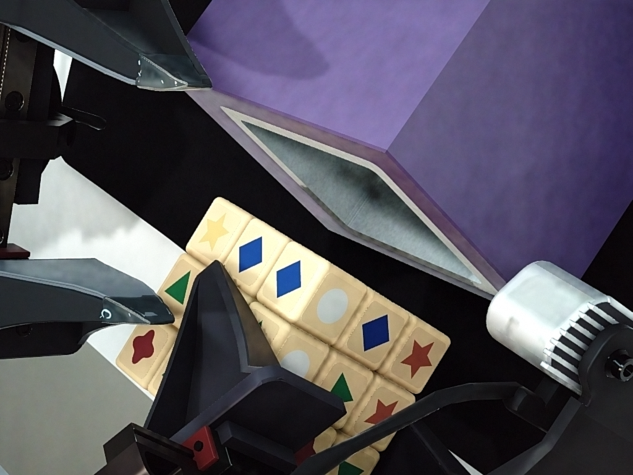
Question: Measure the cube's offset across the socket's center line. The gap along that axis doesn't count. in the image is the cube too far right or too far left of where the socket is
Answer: too far right
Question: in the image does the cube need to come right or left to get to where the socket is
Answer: left
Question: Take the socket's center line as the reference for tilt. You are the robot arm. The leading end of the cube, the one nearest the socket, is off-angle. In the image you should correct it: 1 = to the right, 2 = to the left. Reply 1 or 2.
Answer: 1
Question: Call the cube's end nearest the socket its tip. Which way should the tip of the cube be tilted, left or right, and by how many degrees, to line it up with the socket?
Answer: Right, 3.2 degrees
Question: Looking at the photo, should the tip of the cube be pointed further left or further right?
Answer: It should be pointed further right.
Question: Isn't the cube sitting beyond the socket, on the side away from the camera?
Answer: Yes
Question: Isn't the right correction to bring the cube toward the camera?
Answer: Yes
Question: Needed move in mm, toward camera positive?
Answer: 12.9 mm
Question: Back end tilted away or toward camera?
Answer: away
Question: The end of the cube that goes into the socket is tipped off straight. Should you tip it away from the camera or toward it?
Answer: away
